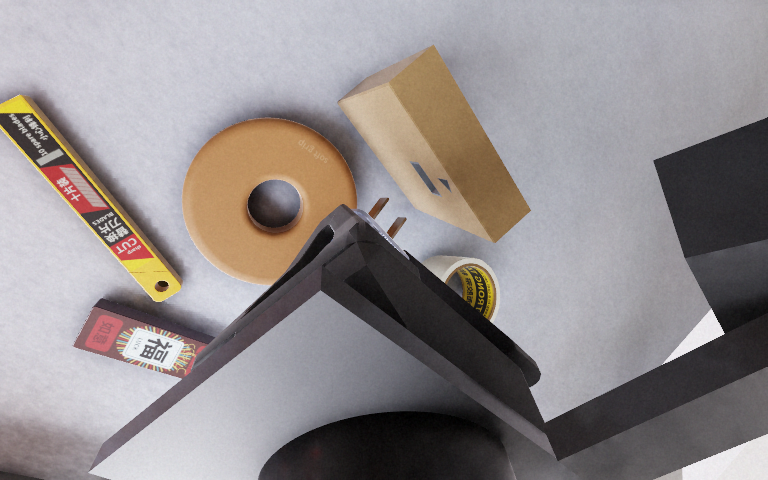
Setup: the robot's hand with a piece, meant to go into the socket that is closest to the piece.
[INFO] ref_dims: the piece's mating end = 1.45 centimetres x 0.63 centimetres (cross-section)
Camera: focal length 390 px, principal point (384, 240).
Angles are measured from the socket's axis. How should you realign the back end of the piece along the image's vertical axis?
Tilt it up

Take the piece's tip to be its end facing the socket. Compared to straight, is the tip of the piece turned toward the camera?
No
